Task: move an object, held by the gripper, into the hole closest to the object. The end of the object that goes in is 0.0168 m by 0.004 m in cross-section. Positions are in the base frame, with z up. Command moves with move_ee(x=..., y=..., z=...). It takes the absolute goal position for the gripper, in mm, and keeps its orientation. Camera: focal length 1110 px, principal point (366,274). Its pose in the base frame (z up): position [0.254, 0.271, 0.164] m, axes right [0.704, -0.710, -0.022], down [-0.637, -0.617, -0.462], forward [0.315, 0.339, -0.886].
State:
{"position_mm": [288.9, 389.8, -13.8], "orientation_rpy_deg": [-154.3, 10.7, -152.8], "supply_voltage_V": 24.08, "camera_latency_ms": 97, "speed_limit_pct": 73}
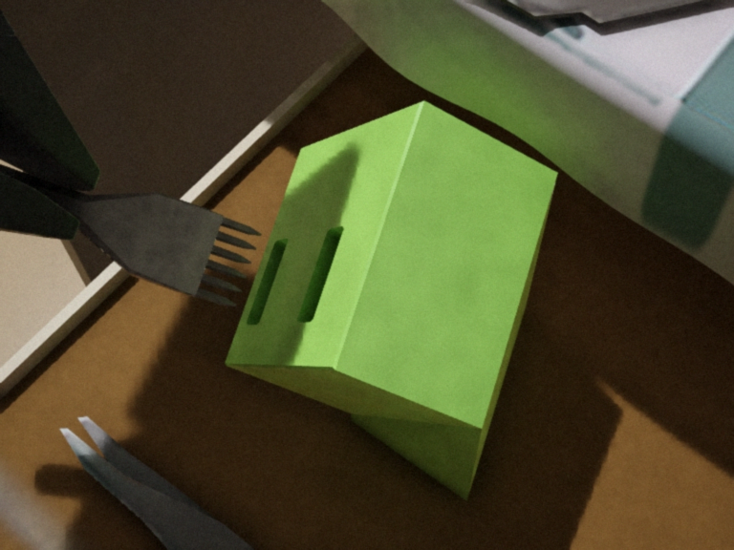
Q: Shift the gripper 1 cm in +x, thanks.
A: move_ee(x=298.9, y=389.8, z=-13.8)
